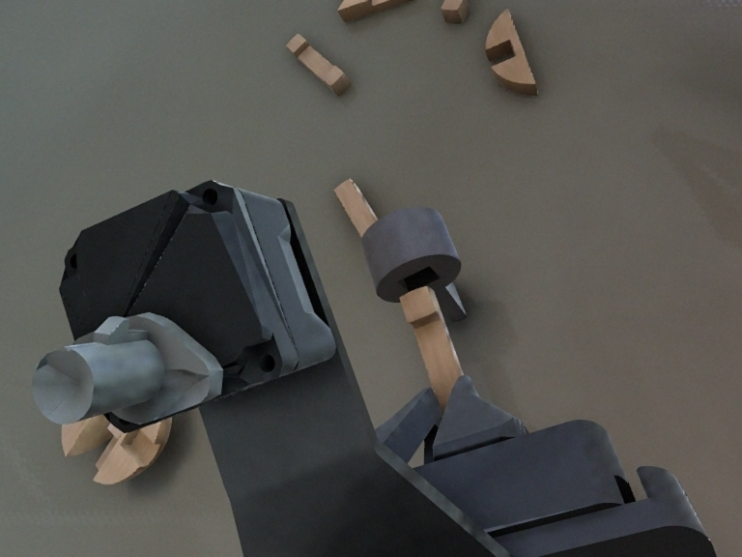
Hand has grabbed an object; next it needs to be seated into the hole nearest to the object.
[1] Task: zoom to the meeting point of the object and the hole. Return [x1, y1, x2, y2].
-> [310, 230, 470, 390]
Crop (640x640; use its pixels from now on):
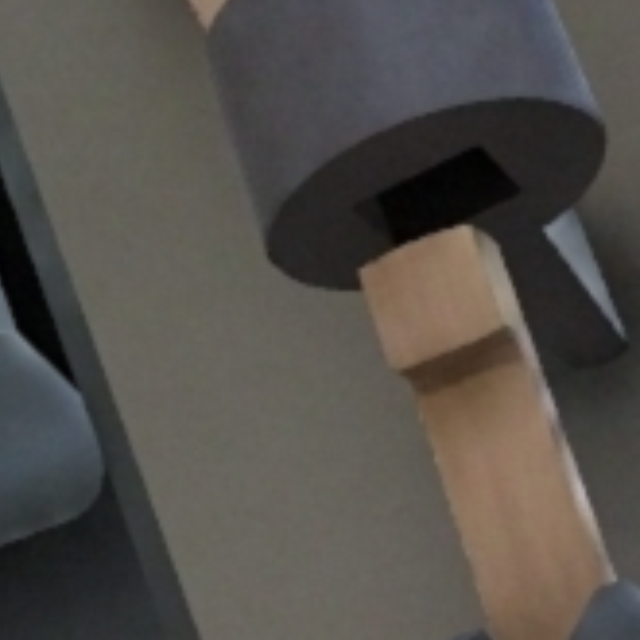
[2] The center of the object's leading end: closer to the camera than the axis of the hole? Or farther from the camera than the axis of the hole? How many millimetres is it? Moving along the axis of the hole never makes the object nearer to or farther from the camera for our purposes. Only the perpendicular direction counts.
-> Closer, 3.9 mm
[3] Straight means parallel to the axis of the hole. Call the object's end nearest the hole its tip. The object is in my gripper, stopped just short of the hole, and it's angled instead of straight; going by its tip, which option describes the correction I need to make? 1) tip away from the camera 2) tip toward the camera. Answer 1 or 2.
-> 1
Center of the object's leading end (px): [424, 245]
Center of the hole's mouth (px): [437, 199]
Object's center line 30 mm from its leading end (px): [529, 552]
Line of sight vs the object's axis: 72°
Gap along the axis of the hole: 6.0 mm
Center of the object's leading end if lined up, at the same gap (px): [457, 252]
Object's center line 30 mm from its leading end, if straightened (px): [531, 539]
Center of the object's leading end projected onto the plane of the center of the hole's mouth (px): [404, 191]
